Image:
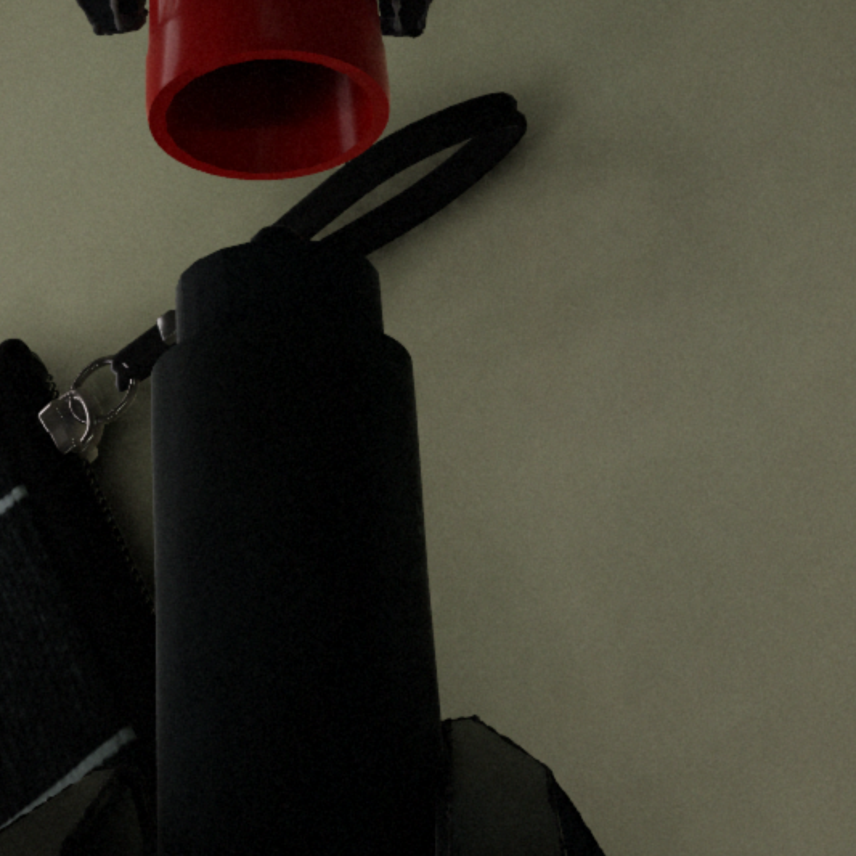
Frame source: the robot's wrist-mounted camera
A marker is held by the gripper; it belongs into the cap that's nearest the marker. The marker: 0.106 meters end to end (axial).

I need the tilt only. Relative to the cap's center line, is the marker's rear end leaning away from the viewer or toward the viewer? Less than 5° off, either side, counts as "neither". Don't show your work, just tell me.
neither
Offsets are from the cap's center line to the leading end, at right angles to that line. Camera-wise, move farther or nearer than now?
Farther
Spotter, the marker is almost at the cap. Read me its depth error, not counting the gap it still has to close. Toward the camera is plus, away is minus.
+1.6 mm
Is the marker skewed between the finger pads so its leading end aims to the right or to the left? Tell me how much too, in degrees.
right, 0.5°
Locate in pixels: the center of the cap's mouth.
[269, 118]
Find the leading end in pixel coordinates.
[275, 228]
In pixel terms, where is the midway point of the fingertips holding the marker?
[316, 748]
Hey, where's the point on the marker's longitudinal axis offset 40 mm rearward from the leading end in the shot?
[301, 767]
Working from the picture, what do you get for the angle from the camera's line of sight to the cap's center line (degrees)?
56.8°
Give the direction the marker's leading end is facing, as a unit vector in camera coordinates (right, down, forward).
[-0.08, -0.88, 0.48]
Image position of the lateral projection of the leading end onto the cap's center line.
[276, 238]
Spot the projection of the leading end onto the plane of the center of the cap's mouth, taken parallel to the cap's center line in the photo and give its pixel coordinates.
[268, 107]
